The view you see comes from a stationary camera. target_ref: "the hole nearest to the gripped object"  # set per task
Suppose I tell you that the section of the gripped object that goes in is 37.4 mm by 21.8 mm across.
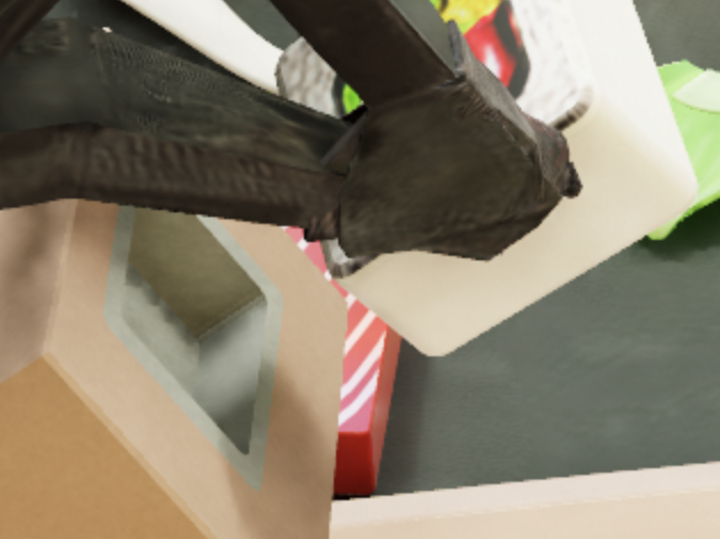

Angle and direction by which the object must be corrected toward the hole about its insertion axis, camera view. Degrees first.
23.0° clockwise

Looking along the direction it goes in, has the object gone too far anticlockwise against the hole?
Yes

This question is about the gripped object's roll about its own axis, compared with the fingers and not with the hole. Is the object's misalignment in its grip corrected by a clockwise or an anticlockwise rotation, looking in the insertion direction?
Clockwise

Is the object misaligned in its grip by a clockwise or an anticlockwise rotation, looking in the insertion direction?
Anticlockwise

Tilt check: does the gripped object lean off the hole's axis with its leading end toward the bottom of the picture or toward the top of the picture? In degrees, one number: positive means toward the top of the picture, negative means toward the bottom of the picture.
+0.9

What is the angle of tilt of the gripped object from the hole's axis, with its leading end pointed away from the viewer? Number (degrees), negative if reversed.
-0.1

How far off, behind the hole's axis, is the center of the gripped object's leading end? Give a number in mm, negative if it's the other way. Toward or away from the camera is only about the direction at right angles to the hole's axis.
-4

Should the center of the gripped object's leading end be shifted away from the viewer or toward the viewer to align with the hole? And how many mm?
away, 4 mm

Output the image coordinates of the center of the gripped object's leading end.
[346, 213]

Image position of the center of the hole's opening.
[195, 306]

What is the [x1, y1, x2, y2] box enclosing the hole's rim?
[118, 156, 268, 462]

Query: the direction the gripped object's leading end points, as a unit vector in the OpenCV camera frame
[-0.79, 0.52, 0.31]

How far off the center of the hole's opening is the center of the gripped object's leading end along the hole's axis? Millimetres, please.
23 mm

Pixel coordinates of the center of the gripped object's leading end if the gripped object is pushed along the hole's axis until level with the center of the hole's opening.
[190, 318]

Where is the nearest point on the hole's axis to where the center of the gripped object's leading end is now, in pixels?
[351, 201]

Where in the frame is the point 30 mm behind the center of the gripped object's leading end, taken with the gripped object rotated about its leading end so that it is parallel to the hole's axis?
[554, 73]

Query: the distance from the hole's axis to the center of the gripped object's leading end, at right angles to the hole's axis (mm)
4 mm
